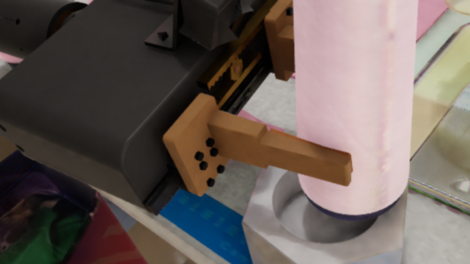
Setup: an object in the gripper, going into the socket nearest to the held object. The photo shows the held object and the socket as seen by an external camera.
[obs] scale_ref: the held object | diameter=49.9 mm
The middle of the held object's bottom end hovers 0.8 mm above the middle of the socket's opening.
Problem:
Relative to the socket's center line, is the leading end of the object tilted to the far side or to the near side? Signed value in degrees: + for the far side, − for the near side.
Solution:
1
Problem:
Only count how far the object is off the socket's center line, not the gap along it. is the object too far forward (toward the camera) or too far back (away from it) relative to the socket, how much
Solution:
too far back, 9.2 mm
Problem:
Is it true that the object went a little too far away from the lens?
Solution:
Yes
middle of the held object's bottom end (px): (351, 180)
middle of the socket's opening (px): (326, 197)
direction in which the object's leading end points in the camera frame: [0.16, 0.67, 0.72]
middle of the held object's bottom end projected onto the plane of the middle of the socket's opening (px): (351, 182)
